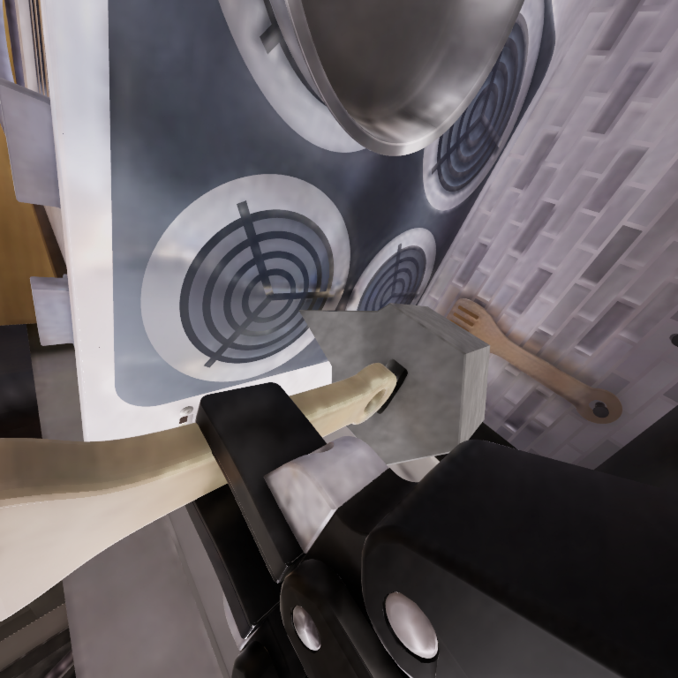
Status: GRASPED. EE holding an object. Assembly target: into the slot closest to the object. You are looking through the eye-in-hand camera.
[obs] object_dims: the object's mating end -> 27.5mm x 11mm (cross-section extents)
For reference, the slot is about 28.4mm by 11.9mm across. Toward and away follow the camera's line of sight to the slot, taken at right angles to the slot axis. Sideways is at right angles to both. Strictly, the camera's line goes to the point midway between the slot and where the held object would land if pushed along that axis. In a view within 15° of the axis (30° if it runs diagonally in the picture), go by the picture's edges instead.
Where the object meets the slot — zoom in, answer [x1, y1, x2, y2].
[290, 340, 440, 490]
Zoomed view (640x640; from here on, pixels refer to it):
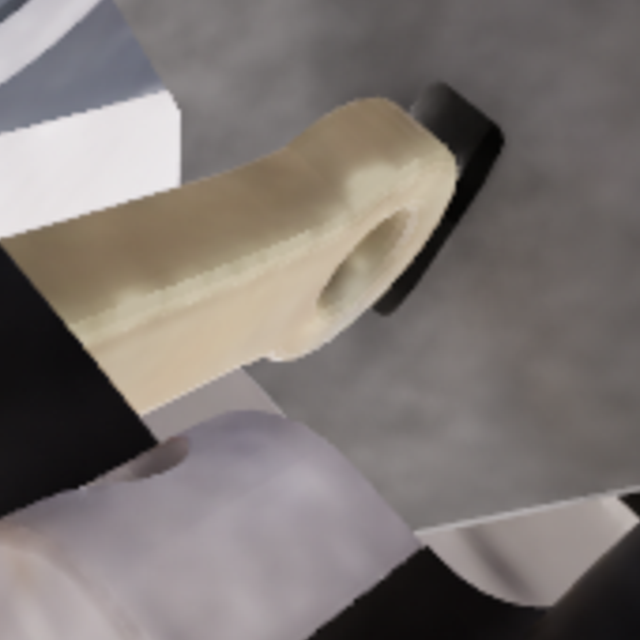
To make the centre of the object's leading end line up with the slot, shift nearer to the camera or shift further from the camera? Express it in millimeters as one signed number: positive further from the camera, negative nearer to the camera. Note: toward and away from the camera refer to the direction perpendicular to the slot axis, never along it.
2.3
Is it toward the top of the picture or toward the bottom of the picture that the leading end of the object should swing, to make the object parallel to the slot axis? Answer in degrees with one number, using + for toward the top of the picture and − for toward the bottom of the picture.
1
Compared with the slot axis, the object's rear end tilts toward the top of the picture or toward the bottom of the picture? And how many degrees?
1° up
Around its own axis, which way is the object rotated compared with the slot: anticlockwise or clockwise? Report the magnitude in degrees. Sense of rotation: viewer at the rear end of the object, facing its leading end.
1° clockwise
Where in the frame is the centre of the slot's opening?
(410, 201)
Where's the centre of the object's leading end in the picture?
(402, 202)
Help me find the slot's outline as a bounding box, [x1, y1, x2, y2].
[319, 72, 514, 325]
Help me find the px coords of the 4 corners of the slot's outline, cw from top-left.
(431, 72), (514, 138), (390, 325), (319, 257)
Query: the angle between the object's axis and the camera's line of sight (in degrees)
33
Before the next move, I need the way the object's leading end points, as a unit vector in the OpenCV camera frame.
[0.65, -0.05, 0.76]
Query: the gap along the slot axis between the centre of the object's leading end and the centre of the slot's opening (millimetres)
5.3
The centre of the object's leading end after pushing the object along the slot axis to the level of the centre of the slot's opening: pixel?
(425, 193)
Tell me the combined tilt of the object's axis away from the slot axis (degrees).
1
